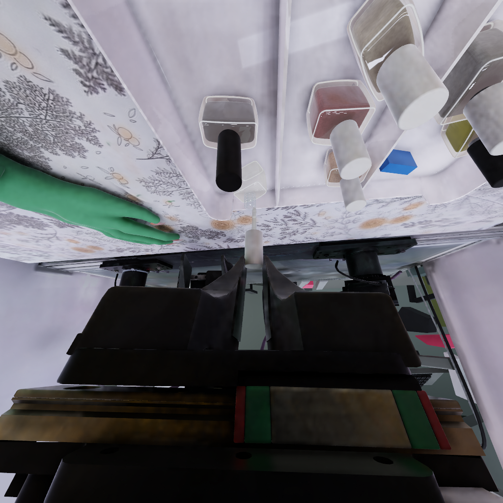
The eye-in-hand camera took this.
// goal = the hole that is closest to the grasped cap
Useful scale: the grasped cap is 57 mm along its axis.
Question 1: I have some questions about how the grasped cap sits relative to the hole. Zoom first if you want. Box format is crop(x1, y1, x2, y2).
crop(200, 160, 300, 260)
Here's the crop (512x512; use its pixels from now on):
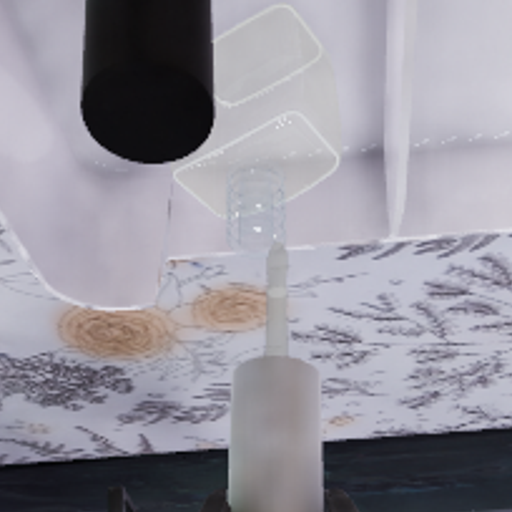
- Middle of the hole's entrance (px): (256, 243)
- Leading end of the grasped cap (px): (277, 245)
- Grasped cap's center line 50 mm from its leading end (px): (275, 503)
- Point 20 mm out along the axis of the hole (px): (257, 336)
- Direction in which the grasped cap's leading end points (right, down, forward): [0.01, -0.93, 0.36]
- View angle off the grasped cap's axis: 54°
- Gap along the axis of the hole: 3 mm
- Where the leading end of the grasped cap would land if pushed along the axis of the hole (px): (277, 232)

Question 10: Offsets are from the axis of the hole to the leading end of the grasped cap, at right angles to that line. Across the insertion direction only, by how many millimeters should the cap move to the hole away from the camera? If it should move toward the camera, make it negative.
+3 mm

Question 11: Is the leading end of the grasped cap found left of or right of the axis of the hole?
Right

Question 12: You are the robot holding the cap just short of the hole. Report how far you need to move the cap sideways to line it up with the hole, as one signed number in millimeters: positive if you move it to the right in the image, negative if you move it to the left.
-4 mm

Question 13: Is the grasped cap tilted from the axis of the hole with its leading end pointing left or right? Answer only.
Right

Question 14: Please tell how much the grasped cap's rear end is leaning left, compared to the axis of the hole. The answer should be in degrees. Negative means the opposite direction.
2
